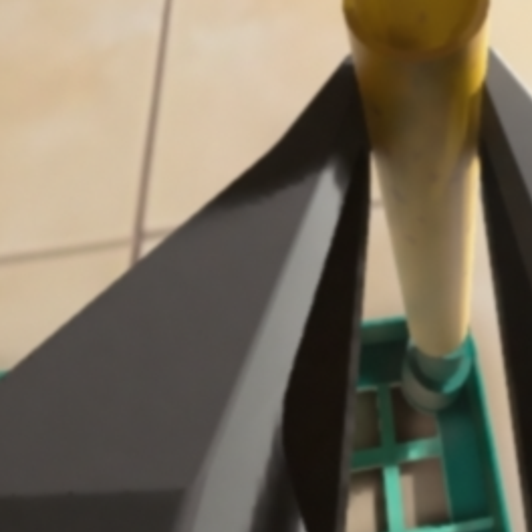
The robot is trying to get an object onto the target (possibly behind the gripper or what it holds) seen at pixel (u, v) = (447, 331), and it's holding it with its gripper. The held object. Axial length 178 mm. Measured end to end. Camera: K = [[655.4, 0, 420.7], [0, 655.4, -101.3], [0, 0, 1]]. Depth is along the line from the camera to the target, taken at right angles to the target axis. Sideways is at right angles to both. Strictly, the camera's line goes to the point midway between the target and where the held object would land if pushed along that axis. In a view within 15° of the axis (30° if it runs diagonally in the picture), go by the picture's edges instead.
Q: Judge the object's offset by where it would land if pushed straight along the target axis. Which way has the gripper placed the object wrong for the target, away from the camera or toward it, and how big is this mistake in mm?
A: Toward the camera, 1.9 mm.
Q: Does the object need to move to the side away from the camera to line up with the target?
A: Yes
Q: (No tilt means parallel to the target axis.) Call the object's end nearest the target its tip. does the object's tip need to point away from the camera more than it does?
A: no
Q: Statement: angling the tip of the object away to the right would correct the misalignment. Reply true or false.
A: false
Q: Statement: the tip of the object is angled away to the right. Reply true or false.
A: true
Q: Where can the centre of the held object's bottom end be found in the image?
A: [438, 321]
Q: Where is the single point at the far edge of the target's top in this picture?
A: [455, 308]
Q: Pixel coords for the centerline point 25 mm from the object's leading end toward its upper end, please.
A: [436, 300]
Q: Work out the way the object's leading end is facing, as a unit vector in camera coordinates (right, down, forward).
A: [0.03, 0.70, 0.71]
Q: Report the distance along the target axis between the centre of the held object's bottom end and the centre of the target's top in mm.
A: 9.4 mm
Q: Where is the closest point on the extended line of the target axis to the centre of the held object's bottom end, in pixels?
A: [451, 321]
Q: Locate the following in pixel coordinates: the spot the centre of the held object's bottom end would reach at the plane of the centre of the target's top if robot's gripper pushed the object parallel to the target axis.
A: [434, 331]
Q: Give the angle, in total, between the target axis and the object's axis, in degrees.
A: 11 degrees
